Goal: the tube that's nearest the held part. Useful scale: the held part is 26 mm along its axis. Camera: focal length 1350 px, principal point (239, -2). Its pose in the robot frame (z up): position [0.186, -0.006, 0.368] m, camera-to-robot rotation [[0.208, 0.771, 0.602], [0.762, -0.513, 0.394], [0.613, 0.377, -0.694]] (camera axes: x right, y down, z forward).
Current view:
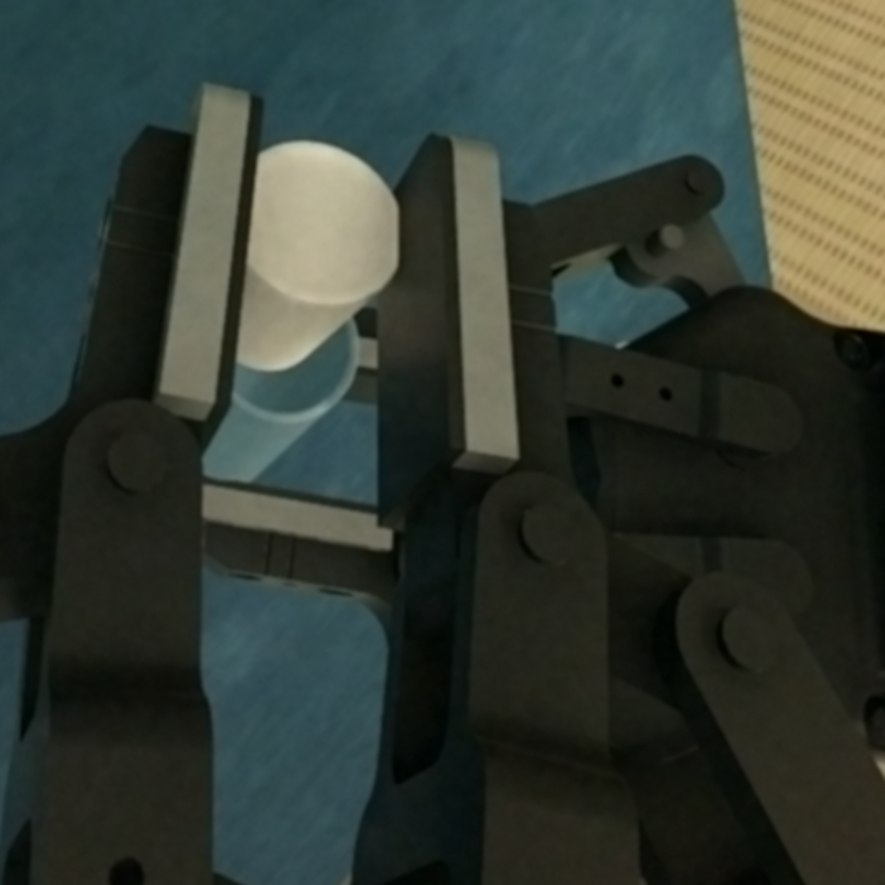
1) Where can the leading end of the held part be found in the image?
(261, 315)
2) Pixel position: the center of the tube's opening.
(284, 341)
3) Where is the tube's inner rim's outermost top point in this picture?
(283, 274)
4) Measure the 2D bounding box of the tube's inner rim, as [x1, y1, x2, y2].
[217, 275, 350, 410]
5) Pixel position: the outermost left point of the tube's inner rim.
(216, 339)
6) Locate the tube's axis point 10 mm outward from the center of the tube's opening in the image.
(297, 323)
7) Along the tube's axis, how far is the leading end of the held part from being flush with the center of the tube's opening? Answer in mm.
12.9 mm
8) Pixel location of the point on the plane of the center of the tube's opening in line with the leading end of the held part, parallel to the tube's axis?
(246, 339)
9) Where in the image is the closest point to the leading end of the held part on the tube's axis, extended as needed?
(301, 318)
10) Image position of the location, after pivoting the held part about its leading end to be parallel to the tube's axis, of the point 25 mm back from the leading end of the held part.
(297, 259)
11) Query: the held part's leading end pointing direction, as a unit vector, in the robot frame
[0.88, -0.18, -0.45]
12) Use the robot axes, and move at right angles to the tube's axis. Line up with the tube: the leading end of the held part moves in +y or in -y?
+y
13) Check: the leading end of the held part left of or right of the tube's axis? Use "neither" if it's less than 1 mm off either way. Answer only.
Left
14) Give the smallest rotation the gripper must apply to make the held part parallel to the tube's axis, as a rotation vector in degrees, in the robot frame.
[5, 4, 9]
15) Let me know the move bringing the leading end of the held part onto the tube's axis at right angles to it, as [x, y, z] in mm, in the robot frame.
[1.8, 3.9, 3.0]
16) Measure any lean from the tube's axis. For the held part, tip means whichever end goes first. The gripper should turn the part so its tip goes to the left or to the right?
So the tip goes to the right.
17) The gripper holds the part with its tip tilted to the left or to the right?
The tip is tilted to the left.
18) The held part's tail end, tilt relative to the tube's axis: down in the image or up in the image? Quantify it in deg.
Up, 10 deg
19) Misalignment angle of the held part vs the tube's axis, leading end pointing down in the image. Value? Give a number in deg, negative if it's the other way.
10
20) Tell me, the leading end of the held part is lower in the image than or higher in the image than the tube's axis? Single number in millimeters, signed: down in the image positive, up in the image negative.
-0.2
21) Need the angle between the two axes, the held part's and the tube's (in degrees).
11 deg
